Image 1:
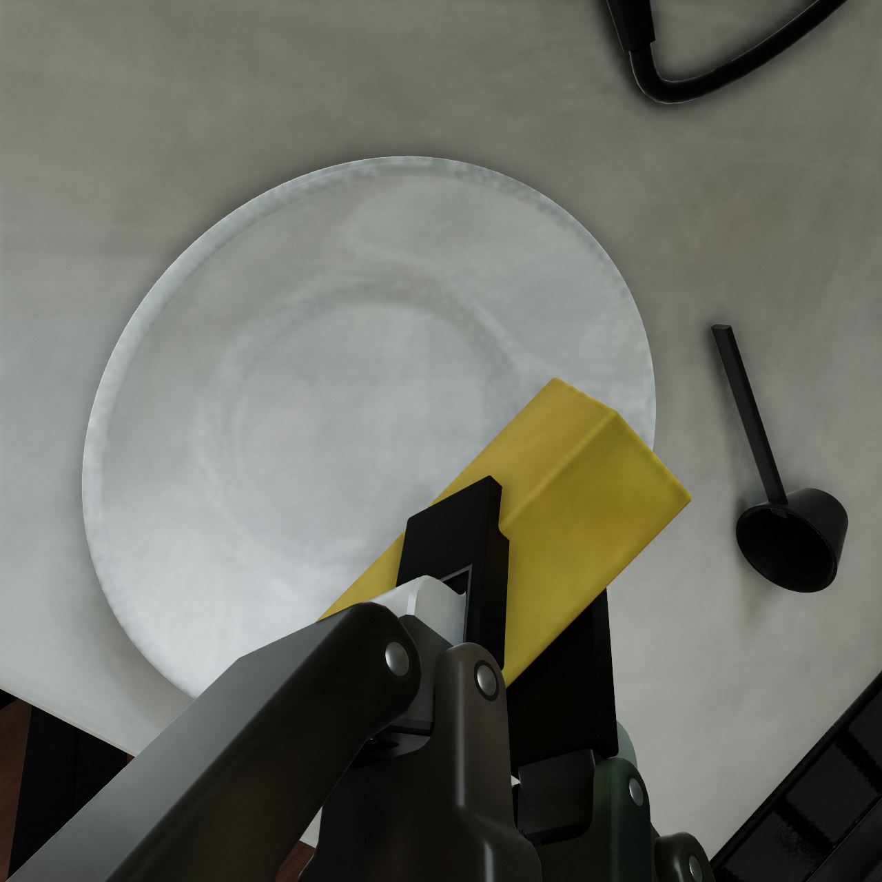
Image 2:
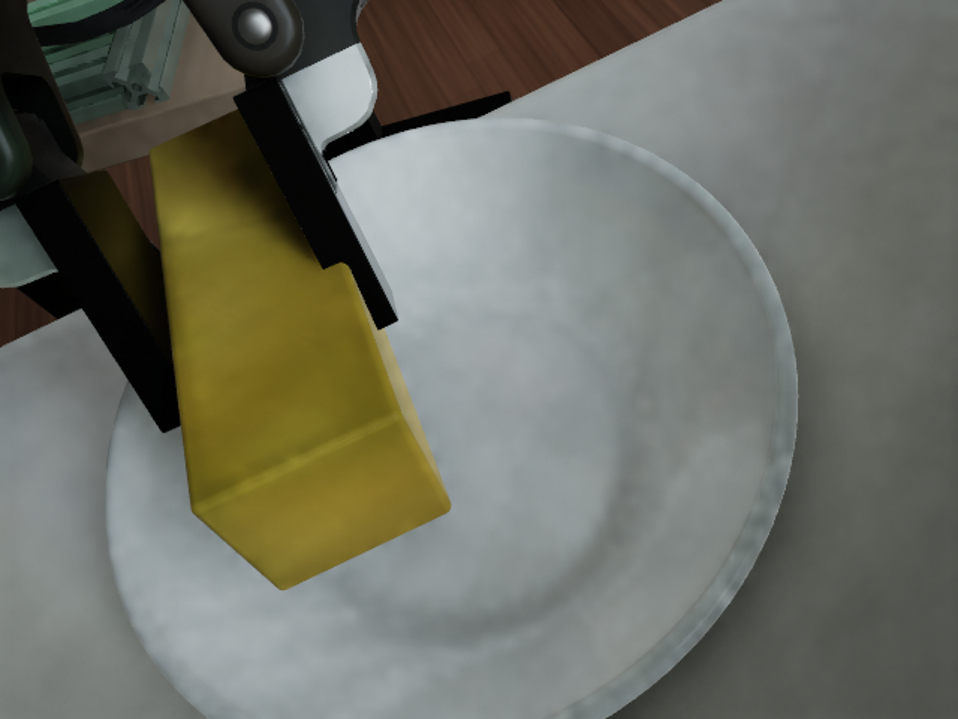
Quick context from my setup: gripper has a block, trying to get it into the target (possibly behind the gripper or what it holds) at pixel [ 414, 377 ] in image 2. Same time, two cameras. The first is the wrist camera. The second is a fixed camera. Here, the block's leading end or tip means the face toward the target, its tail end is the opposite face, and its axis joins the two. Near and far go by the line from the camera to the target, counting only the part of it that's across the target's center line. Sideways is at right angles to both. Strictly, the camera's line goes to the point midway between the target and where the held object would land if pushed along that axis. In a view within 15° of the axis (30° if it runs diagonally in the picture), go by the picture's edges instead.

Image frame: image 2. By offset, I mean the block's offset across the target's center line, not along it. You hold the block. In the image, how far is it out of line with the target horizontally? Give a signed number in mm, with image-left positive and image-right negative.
+12.5 mm

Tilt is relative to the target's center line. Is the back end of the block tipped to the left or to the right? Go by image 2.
right

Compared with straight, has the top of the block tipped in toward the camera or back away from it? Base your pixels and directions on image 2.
It has tipped 3 degrees back away from the camera.

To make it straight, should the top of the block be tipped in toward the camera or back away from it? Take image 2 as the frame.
It should be tipped 3 degrees in toward the camera.

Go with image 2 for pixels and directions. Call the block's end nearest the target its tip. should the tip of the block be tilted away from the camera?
yes
